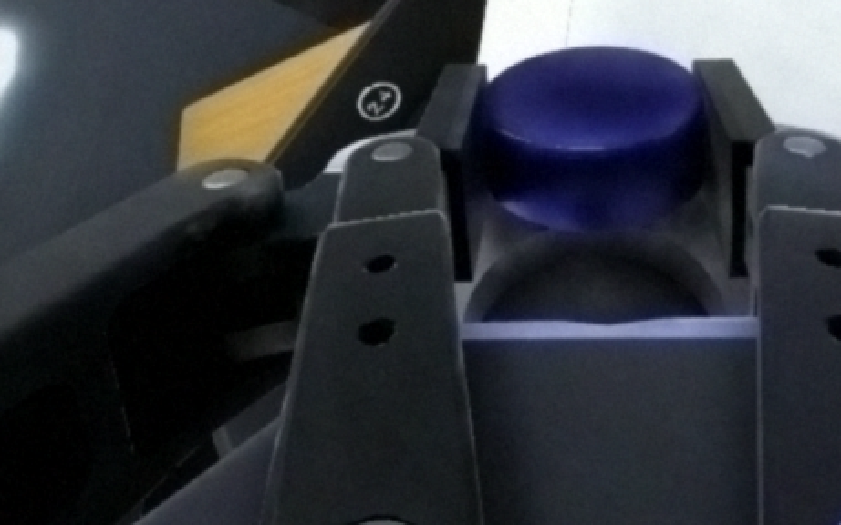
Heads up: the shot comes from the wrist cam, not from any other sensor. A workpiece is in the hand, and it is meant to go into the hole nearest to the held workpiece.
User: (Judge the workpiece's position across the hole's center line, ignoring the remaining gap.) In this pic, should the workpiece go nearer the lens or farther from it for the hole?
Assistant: Nearer

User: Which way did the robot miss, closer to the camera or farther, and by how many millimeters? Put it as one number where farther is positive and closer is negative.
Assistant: +28.8 mm

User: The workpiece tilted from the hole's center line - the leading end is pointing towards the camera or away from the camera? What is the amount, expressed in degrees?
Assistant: Towards, 12°

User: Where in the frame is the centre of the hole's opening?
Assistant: (595, 325)

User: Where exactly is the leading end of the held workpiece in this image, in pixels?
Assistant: (593, 164)

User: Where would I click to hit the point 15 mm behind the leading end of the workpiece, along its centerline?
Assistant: (591, 94)

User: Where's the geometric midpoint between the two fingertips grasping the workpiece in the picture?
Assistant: (590, 110)

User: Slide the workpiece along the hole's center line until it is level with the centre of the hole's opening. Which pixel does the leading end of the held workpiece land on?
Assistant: (593, 186)
